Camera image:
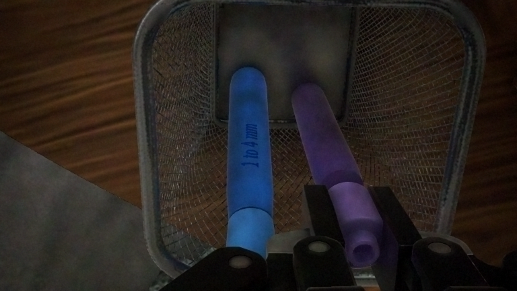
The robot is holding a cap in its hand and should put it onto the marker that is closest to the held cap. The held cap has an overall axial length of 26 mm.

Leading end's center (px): (346, 202)
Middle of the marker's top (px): (341, 189)
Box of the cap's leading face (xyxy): [320, 180, 371, 223]
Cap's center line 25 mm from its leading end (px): (362, 252)
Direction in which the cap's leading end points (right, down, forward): [-0.02, -0.44, 0.90]
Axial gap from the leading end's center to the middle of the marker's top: 18 mm
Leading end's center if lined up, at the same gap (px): (351, 217)
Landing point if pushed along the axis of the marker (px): (337, 175)
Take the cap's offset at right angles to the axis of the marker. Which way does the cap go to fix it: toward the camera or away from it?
Away from the camera, 6 mm.
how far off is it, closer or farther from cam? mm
closer, 6 mm
